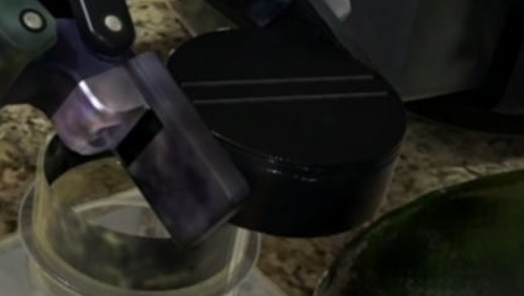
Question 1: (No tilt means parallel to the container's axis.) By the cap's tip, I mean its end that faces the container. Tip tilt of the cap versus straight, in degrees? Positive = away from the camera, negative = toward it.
-2.3°
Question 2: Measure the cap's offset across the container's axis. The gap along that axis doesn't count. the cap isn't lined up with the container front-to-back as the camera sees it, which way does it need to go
forward, toward the camera
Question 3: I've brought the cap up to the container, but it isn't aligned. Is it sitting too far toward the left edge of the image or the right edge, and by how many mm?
The right edge, 26.7 mm
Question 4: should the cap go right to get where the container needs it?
no
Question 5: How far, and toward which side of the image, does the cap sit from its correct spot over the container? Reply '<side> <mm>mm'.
right 26.7mm
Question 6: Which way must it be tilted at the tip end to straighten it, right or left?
right
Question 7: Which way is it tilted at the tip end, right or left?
left
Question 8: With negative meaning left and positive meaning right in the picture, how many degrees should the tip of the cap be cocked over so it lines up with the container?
2.4°
